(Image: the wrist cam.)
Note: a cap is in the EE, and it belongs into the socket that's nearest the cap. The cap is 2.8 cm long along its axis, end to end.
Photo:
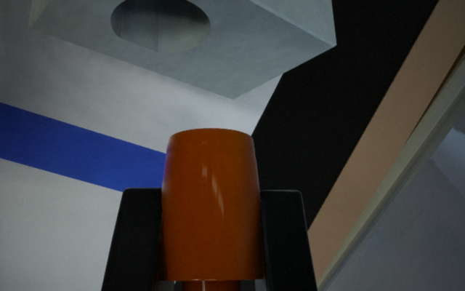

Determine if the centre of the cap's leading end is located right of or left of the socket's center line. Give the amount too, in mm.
Right, 9.1 mm
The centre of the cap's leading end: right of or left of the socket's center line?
Right
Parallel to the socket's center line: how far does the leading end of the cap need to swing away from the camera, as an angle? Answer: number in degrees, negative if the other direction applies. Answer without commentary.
4
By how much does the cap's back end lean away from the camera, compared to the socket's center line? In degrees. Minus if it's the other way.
4
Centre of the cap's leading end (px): (210, 140)
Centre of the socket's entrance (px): (161, 26)
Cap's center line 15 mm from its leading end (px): (211, 228)
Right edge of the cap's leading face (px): (253, 141)
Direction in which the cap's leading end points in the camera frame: [-0.02, -0.96, 0.27]
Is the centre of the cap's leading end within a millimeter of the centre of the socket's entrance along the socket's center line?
No
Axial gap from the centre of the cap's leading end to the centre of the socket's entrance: 22.6 mm
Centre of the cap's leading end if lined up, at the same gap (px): (157, 139)
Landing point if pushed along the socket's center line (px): (209, 29)
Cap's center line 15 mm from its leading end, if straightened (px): (211, 227)
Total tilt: 4°
